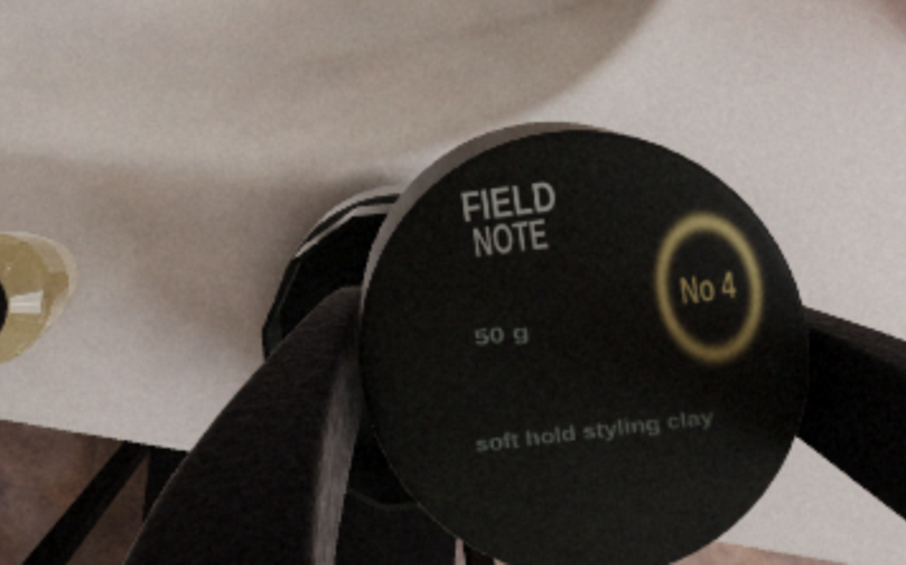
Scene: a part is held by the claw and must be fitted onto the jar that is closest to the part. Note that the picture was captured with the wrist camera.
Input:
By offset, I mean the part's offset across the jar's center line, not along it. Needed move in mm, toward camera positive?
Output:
-7.4 mm
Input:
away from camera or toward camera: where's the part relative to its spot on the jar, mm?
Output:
toward camera, 7.4 mm
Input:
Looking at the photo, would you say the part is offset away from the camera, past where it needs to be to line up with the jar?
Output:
No
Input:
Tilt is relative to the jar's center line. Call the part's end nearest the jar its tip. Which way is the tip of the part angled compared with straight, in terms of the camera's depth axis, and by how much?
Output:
Toward the camera, 4°
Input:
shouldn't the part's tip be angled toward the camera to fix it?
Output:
no
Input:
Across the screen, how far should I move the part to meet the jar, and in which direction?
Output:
31.7 mm to the left
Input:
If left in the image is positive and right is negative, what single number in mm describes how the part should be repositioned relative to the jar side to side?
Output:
+31.7 mm
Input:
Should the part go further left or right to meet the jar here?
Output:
left
